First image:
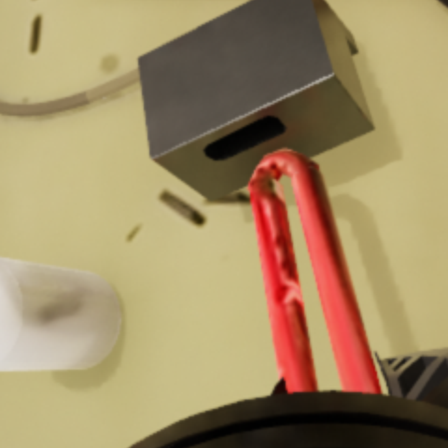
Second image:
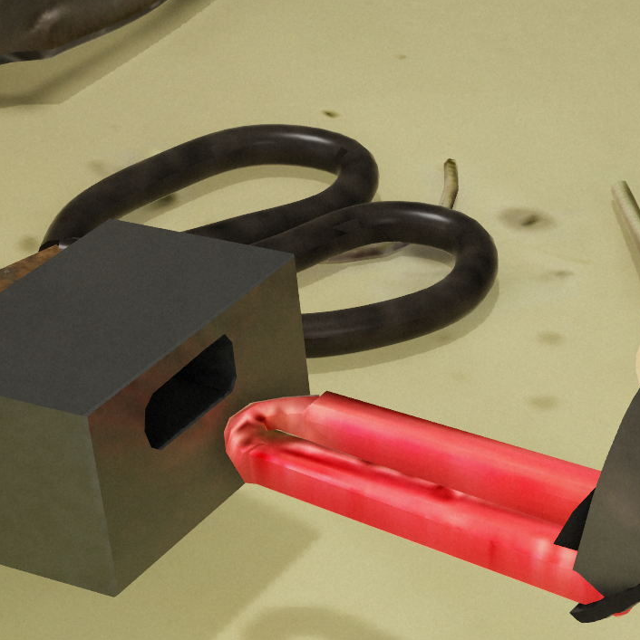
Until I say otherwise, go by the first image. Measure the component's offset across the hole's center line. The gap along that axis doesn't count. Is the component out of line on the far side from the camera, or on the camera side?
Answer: On the far side from the camera, 5.2 mm.
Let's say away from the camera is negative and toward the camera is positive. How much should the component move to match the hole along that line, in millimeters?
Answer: +5.2 mm
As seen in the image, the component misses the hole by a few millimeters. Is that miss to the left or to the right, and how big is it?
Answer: To the right, 8.5 mm
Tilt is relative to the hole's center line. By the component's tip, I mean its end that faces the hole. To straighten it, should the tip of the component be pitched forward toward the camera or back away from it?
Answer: The tip should be pitched back away from the camera.
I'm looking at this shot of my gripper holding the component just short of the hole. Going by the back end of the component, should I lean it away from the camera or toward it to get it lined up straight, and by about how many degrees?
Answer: Toward the camera, 4°
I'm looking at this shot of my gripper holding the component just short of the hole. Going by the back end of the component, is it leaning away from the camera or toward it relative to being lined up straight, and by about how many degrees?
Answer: Away from the camera, 4°
